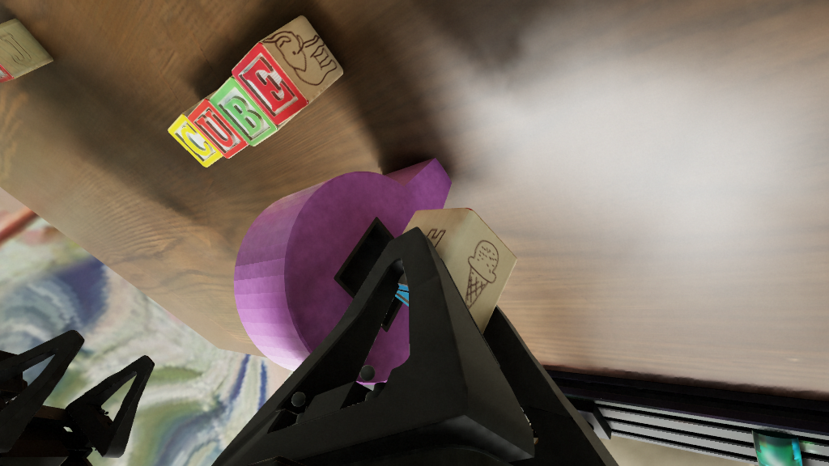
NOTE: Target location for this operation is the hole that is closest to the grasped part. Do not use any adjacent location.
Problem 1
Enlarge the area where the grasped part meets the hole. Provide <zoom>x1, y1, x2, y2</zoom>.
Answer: <zoom>250, 130, 520, 400</zoom>
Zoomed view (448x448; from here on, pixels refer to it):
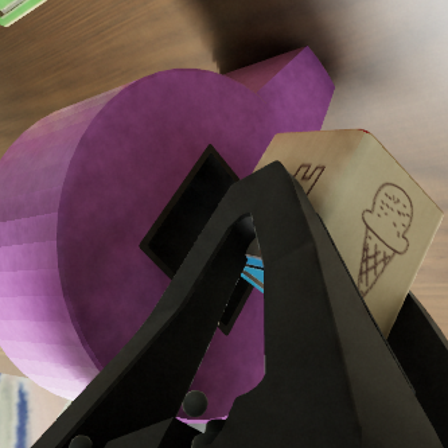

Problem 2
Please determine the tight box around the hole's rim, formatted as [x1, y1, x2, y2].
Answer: [147, 152, 277, 326]

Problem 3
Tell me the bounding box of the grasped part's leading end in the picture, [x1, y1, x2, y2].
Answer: [202, 132, 349, 316]

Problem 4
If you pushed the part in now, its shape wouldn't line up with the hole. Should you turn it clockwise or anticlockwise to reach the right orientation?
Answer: Turn it clockwise.

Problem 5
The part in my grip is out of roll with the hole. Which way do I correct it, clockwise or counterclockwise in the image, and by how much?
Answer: Clockwise, by 8.4°.

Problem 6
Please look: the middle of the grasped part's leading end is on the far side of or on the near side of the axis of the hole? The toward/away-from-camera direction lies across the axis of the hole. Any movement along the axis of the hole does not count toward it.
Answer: Near side

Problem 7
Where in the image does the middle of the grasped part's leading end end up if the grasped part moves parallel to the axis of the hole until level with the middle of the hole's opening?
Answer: (213, 233)

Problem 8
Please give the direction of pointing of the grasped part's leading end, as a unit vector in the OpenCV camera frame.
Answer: [-0.60, -0.01, 0.80]

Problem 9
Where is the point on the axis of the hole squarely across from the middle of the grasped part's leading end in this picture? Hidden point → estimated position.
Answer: (287, 231)

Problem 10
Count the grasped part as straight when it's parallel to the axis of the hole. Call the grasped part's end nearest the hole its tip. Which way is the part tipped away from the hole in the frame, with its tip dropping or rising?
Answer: rising

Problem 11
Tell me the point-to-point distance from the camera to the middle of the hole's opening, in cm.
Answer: 16.5 cm

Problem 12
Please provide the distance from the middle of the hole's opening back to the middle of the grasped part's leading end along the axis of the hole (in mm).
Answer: 23

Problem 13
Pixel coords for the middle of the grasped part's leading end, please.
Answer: (282, 226)

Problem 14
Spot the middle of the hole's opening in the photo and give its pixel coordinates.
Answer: (218, 238)

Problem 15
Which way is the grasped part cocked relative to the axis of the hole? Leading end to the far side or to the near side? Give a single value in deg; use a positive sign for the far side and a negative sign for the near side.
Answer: 10.2

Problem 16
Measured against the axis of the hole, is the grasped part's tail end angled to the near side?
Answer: Yes

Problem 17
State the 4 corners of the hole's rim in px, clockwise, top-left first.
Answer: (210, 152), (277, 232), (226, 326), (147, 245)

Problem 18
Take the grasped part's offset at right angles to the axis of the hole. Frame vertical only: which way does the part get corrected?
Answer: Toward the bottom

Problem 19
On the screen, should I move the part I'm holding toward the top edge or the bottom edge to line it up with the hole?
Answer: bottom

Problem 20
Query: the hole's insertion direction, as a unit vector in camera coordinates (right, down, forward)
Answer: [-0.73, 0.13, 0.67]
